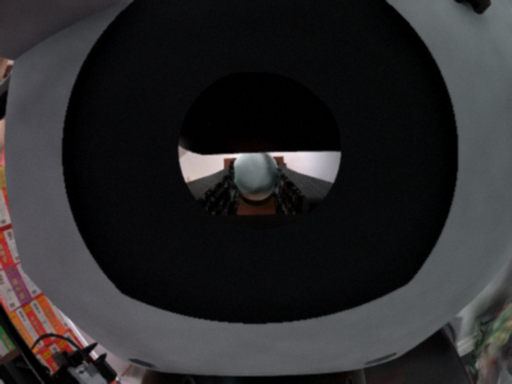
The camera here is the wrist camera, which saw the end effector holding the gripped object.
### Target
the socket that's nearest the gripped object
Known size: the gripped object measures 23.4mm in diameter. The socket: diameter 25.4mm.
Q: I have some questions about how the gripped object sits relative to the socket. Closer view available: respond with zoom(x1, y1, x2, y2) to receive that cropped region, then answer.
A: zoom(200, 130, 300, 230)
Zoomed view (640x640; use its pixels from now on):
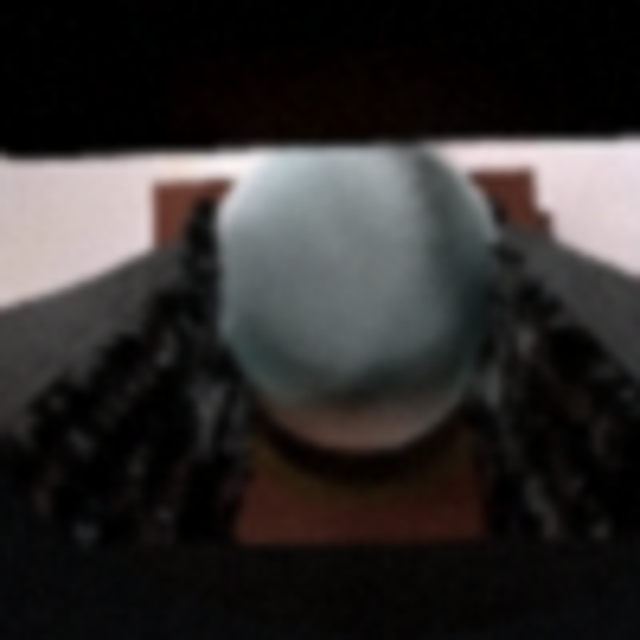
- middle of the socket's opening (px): (361, 358)
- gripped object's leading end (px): (358, 328)
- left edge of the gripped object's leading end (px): (236, 329)
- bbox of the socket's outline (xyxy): [235, 235, 488, 485]
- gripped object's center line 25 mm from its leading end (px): (353, 261)
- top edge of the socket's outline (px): (361, 234)
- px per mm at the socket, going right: 10.0
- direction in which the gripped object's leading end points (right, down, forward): [0.02, 0.17, 0.99]
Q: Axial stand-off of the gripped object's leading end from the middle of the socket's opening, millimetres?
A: Unclear from nearly end-on: roughly 3 to 19 mm. A side view would help.
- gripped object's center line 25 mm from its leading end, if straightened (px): (359, 277)
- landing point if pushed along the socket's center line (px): (358, 339)
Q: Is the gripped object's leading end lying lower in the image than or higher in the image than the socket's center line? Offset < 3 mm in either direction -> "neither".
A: neither
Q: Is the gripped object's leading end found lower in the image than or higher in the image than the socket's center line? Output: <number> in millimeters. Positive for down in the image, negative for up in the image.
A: -2
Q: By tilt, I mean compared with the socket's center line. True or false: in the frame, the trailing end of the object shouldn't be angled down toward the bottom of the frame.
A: False
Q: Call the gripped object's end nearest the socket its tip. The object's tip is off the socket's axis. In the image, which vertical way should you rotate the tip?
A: Up
